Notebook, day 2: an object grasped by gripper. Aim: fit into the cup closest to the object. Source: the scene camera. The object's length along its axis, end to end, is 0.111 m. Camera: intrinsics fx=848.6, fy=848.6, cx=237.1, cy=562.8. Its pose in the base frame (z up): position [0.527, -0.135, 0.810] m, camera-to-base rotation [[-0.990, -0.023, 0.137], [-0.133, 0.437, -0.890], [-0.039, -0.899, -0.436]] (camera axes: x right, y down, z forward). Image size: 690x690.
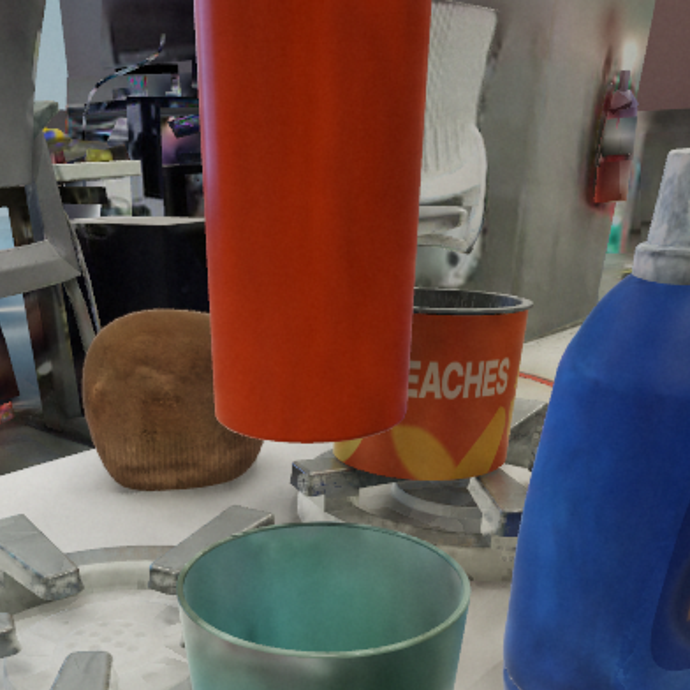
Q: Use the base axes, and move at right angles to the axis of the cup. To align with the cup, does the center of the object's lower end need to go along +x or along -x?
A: -x
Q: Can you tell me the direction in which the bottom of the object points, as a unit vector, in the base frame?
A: [0.01, -0.02, -1.00]
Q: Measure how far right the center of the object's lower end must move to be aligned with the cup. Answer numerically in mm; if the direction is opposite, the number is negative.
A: 2
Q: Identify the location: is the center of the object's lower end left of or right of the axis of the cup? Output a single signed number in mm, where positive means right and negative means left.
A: -2
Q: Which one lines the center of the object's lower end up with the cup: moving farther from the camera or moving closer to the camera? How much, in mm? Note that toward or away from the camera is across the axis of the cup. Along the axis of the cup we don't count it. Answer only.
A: Closer, 26 mm
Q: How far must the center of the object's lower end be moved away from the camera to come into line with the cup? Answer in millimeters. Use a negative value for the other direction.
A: -26
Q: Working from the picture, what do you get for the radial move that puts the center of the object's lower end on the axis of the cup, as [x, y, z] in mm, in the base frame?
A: [-3.2, 26.3, 0.0]
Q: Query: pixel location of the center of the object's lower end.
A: (309, 414)
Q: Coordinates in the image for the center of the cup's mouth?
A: (320, 578)
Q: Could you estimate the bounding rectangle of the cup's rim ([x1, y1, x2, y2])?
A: [182, 523, 463, 651]
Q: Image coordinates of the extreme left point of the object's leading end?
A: (215, 414)
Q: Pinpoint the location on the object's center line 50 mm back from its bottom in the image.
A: (311, 96)
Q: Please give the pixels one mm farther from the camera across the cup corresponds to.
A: 2.8
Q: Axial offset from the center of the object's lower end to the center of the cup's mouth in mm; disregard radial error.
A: 20 mm
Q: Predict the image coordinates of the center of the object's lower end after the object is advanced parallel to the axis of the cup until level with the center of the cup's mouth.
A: (310, 515)
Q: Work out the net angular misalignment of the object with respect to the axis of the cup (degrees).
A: 1°
